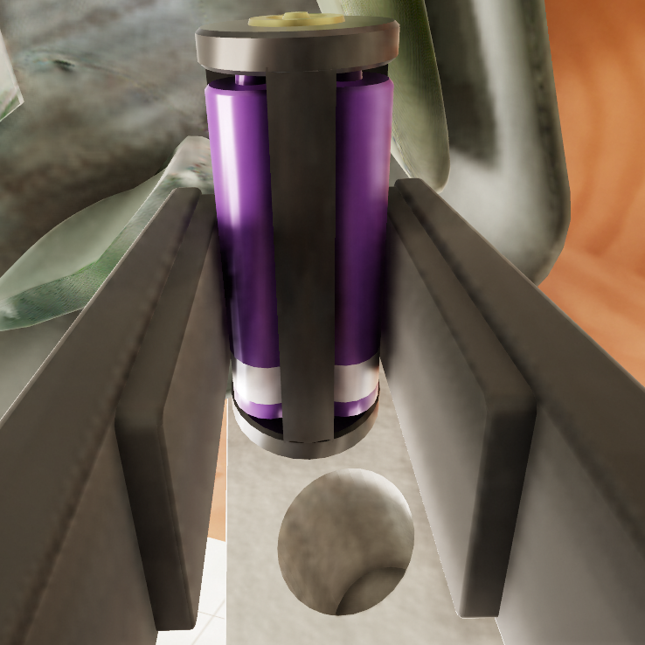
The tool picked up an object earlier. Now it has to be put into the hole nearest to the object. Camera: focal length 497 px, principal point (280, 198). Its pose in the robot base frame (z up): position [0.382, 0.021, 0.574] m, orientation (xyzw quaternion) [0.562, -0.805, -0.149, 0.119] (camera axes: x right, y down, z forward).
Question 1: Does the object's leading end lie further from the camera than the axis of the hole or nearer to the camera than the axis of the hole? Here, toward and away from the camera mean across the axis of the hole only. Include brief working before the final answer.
Leading end at (305, 398), hole at (343, 532)
Gap along the axis ≈ 31.5 mm
Pushed straight in, it lands at (364, 531)
Its miss has a component of 9.0 px nearer to the camera
Scale that way ≈ 5.68 px/mm
Offset = 9.0 / 5.68 = 1.6 mm
So: nearer
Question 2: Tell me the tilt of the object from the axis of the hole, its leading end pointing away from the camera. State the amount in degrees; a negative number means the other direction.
6
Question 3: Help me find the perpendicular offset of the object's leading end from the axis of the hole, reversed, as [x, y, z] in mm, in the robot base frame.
[0.0, 3.6, -0.6]
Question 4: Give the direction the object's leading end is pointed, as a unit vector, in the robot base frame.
[-0.95, 0.30, -0.02]
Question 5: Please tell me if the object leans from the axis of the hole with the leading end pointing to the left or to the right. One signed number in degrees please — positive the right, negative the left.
-17
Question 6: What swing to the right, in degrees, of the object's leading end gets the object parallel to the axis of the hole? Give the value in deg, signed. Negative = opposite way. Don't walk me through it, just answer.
17
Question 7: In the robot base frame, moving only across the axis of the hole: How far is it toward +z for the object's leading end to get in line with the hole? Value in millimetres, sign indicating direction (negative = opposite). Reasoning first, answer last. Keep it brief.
Move to the right ≈ -3.3 mm, along [0.00, -0.96, -0.26]
Move further from the camera ≈ 1.6 mm, along [0.00, 0.26, -0.96]
z: -3.3 × -0.26 + 1.6 × -0.96 = -0.7 mm
So: -0.7
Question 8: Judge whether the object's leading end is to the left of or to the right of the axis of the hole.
right
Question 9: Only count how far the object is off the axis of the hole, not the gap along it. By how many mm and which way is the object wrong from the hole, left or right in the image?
3.3 mm right
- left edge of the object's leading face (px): (234, 418)
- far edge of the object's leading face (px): (284, 351)
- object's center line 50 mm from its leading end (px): (297, 51)
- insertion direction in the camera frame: [0.34, 0.87, 0.36]
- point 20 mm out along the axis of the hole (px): (306, 454)
